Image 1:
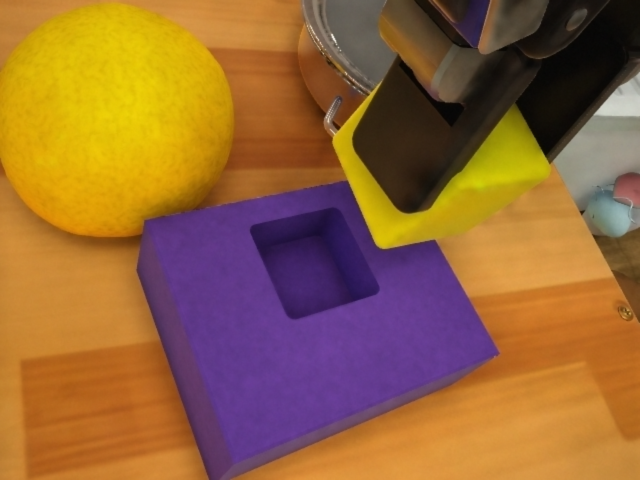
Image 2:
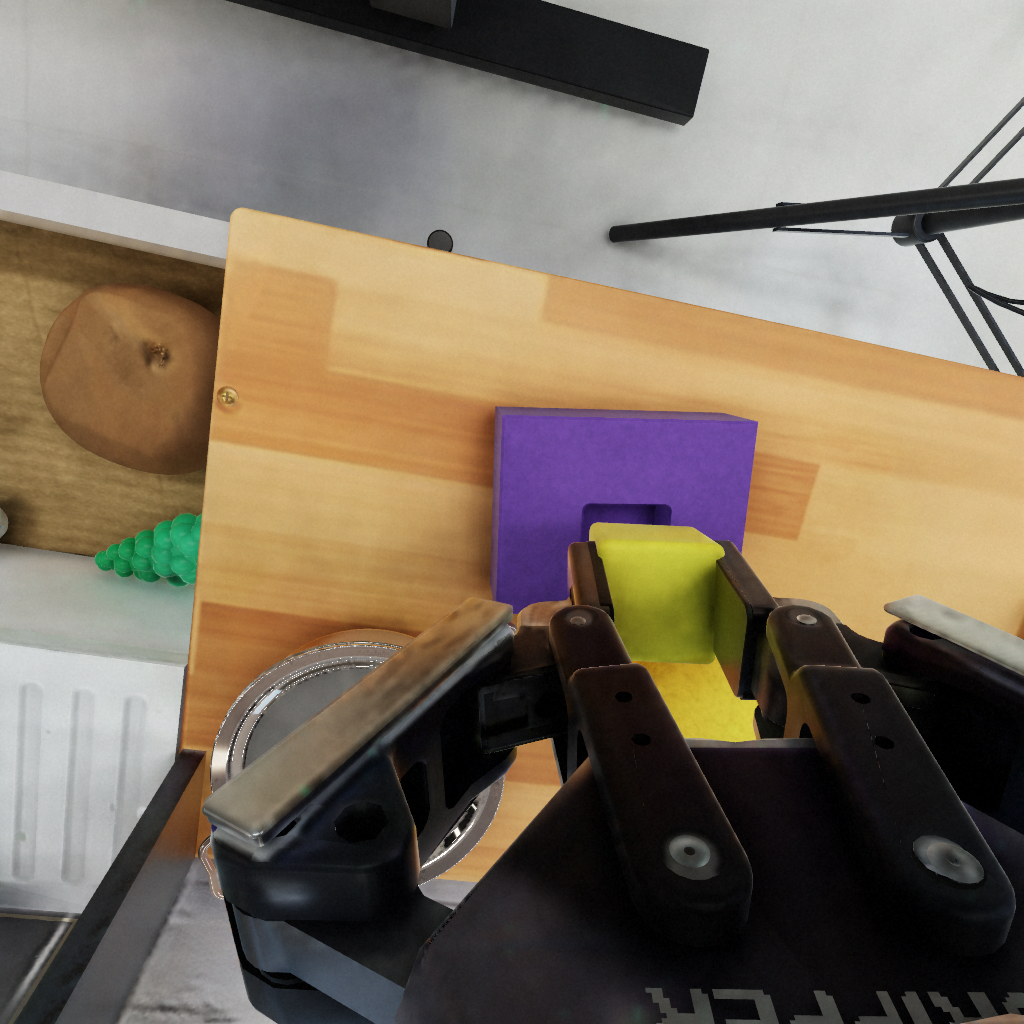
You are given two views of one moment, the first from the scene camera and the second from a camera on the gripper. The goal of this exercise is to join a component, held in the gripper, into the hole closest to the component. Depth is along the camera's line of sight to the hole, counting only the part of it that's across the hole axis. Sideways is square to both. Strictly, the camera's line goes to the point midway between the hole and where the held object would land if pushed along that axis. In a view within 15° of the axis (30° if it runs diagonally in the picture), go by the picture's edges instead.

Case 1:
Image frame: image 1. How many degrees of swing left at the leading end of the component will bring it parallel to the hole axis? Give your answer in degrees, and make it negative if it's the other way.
-9.6
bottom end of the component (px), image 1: (397, 188)
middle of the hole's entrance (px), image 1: (315, 259)
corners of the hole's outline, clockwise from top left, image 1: (247, 225), (338, 206), (382, 292), (289, 321)
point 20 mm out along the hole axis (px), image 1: (339, 222)
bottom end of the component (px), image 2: (639, 575)
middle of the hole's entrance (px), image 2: (624, 547)
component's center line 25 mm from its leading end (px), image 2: (655, 599)
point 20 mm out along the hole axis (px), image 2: (641, 567)
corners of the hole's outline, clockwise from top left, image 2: (582, 503), (672, 504), (664, 590), (577, 590)
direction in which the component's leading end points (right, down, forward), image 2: [0.03, -0.14, 0.99]
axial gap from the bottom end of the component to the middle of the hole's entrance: 38.8 mm
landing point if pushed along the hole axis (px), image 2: (606, 535)
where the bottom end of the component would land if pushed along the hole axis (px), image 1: (340, 266)
